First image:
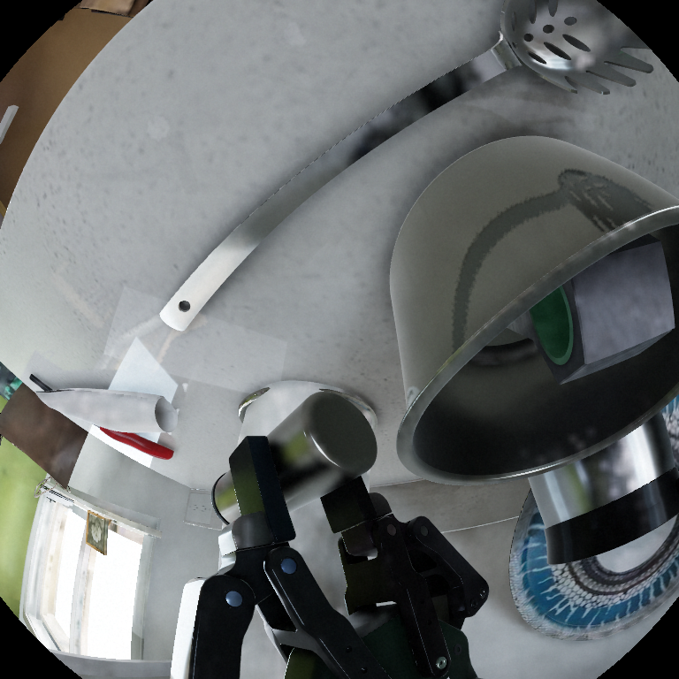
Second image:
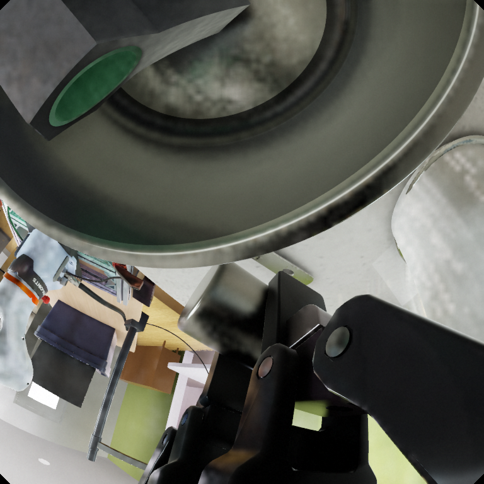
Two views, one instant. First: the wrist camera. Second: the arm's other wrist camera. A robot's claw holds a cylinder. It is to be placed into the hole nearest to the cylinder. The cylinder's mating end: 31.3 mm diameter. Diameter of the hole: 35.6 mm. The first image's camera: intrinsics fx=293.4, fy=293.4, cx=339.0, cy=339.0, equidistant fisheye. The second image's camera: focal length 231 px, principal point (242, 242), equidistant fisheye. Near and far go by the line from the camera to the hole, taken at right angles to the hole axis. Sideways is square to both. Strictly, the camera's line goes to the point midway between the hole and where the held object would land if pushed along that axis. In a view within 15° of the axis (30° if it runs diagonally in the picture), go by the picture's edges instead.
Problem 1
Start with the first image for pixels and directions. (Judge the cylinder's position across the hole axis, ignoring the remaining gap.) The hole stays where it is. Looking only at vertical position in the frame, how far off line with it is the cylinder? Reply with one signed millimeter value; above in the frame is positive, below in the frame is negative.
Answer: -21 mm
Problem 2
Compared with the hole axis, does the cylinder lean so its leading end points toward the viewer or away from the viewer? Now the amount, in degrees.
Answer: 16 degrees toward
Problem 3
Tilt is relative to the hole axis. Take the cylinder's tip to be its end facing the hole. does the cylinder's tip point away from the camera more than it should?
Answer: no
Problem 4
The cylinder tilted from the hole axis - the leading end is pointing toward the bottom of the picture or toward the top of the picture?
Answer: up
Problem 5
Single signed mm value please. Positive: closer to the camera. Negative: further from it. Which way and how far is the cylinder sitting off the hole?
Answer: 18
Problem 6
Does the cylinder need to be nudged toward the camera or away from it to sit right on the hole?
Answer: Away from it
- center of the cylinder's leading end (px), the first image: (344, 428)
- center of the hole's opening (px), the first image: (546, 311)
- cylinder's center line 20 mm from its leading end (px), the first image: (309, 454)
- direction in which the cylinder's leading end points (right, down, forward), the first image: [0.63, -0.65, -0.43]
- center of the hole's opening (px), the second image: (95, 86)
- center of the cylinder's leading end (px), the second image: (198, 290)
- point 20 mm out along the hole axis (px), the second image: (126, 125)
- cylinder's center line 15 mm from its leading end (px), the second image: (232, 312)
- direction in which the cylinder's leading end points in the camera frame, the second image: [-0.81, -0.58, -0.14]
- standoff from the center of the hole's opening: 79 mm
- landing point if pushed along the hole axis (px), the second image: (32, 117)
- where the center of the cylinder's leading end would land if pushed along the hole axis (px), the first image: (582, 367)
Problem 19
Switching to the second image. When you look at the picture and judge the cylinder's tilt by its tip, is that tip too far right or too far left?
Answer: The tip is too far left.
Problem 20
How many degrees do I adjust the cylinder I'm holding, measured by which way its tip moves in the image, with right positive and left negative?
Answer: 11°
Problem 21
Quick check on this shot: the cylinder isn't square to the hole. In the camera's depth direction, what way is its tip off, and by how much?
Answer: Away from the camera, 27°
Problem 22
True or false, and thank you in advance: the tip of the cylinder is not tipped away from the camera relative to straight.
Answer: False
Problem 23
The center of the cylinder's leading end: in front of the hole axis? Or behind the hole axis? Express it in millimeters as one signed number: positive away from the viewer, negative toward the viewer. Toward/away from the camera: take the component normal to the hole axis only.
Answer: -18
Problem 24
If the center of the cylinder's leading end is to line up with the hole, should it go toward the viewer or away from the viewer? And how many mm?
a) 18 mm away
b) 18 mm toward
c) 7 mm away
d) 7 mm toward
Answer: a
